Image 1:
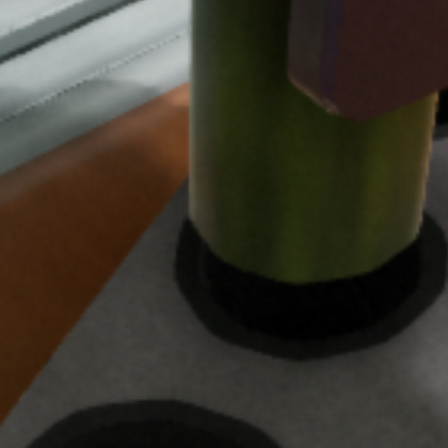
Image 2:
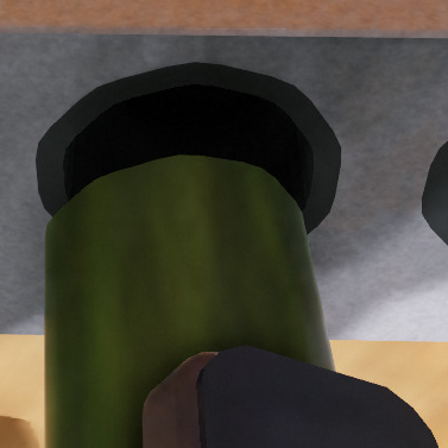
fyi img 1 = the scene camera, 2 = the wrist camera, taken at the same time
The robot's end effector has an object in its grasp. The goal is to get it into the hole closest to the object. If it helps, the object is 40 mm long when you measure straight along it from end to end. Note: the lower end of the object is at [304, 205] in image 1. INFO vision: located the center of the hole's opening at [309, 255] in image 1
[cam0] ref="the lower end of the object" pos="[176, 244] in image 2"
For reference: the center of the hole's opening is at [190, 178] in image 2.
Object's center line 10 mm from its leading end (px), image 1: [309, 133]
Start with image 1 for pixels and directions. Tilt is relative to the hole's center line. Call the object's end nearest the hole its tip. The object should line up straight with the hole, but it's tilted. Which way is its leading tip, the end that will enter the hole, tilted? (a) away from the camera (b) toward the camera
b
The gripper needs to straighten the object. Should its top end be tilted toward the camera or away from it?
toward
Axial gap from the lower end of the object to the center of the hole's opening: 9 mm
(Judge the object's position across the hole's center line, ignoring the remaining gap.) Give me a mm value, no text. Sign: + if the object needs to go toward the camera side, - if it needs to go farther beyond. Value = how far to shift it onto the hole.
-1
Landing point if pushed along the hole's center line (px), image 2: [176, 178]
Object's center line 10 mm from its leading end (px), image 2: [184, 324]
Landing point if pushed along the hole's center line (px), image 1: [304, 263]
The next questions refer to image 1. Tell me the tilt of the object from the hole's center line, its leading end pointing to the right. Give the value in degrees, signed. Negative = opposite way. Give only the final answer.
-3
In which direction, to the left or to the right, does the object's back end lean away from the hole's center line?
Right
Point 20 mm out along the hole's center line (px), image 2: [193, 328]
